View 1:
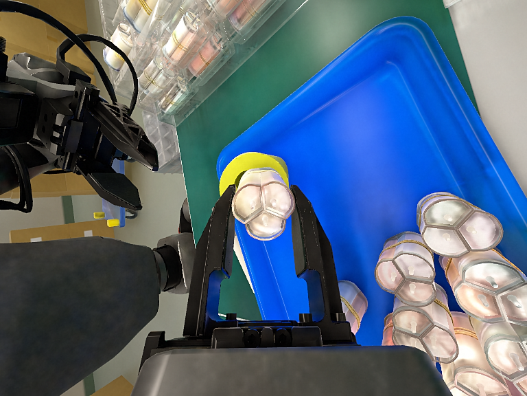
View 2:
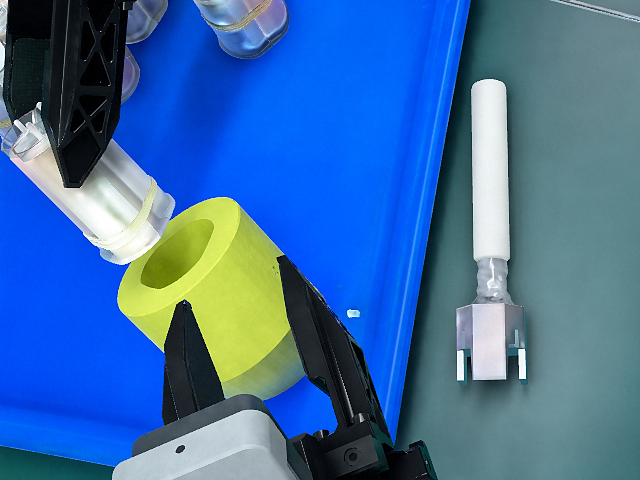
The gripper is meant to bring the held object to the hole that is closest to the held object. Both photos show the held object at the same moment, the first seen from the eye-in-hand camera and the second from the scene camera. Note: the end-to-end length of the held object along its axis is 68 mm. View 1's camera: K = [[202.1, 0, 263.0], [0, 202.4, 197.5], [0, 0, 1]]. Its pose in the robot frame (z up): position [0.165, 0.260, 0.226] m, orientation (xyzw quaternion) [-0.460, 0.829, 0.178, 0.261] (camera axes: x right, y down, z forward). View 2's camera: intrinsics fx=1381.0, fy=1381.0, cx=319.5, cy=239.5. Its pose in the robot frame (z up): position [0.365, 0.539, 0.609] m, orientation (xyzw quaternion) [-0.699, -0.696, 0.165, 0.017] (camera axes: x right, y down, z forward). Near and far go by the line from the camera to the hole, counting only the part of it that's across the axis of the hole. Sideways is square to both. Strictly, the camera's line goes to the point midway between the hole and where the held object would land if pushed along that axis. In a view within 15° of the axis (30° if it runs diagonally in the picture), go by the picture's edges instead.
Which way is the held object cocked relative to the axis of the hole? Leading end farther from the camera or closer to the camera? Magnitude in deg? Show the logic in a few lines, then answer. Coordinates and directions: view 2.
If it were straight, the held object would be seen about 68° from end-on
It's seen about 64° from end-on
Its back end leans 68 - 64 = 4° closer to the camera, so its leading end points farther from the camera
So: 4° farther
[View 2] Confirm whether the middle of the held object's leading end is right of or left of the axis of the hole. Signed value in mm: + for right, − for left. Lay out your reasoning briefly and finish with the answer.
Leading end at [138, 230], hole at [177, 254]
Gap along the axis ≈ 17.7 mm
Pushed straight in, it lands at [166, 258]
Its miss has a component of 10.4 px left
Scale that way ≈ 2.42 px/mm
Offset = 10.4 / 2.42 = 4.3 mm
So: -4.3
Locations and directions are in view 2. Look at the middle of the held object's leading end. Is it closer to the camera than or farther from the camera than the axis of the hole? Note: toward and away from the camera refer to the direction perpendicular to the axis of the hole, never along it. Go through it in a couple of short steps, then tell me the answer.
Leading end at [138, 230], hole at [177, 254]
Gap along the axis ≈ 17.7 mm
Pushed straight in, it lands at [166, 258]
Its miss has a component of 4.3 px farther from the camera
Scale that way ≈ 0.98 px/mm
Offset = 4.3 / 0.98 = 4.4 mm
So: farther
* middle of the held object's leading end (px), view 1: [261, 188]
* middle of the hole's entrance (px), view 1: [254, 188]
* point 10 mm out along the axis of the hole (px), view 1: [255, 191]
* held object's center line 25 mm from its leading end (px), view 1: [262, 194]
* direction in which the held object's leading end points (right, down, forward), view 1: [-0.03, -0.23, 0.97]
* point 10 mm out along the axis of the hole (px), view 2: [161, 238]
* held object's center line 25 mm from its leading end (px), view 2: [99, 190]
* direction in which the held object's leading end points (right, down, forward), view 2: [0.56, 0.64, 0.52]
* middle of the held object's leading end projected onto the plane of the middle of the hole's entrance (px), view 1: [260, 184]
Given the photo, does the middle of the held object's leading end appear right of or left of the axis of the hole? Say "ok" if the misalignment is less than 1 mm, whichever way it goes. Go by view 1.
right
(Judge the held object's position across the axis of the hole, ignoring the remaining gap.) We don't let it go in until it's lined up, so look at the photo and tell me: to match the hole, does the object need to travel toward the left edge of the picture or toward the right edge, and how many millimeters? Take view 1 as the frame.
Toward the left edge, 4.9 mm
